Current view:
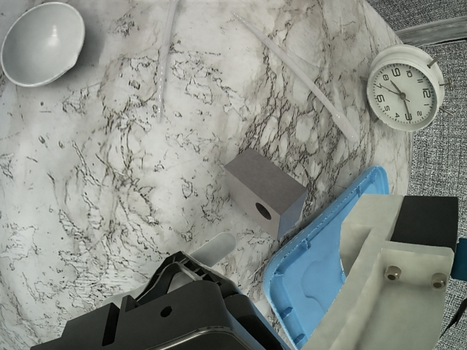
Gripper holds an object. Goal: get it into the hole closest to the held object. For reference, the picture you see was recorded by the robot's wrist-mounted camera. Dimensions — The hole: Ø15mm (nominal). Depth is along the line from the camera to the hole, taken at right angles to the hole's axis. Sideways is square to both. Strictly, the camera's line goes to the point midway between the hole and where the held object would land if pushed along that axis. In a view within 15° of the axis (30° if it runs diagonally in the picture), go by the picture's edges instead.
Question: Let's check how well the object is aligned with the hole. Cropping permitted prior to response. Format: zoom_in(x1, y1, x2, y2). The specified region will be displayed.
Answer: zoom_in(180, 170, 290, 280)
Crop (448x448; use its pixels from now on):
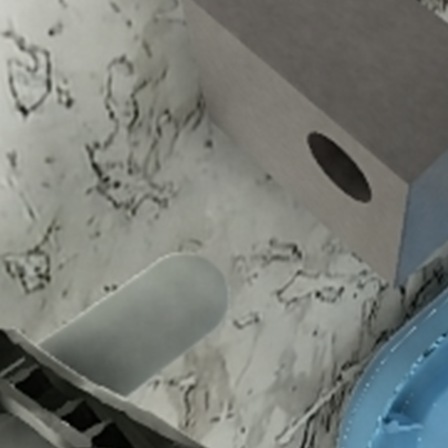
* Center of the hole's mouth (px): (339, 167)
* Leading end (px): (220, 270)
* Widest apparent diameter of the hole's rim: 91 px
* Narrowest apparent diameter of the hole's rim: 30 px
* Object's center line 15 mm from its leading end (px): (140, 329)
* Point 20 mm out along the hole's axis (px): (248, 247)
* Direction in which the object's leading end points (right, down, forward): [0.79, -0.53, 0.31]
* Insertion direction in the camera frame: [0.75, -0.58, 0.33]
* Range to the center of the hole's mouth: 15.5 cm
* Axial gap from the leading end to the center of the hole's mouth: 27 mm
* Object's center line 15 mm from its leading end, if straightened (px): (144, 334)
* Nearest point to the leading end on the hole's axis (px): (217, 274)
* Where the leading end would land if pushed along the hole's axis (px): (345, 161)
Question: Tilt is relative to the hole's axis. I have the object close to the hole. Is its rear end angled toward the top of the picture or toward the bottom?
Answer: Top
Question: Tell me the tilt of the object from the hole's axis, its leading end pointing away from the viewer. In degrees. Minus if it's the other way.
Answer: -0.3
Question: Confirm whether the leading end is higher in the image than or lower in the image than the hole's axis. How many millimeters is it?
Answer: 0 mm
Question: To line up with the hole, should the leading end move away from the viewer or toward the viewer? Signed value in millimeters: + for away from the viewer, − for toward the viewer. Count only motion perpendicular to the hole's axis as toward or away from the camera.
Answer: 5
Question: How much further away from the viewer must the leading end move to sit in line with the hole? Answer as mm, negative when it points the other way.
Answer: 5
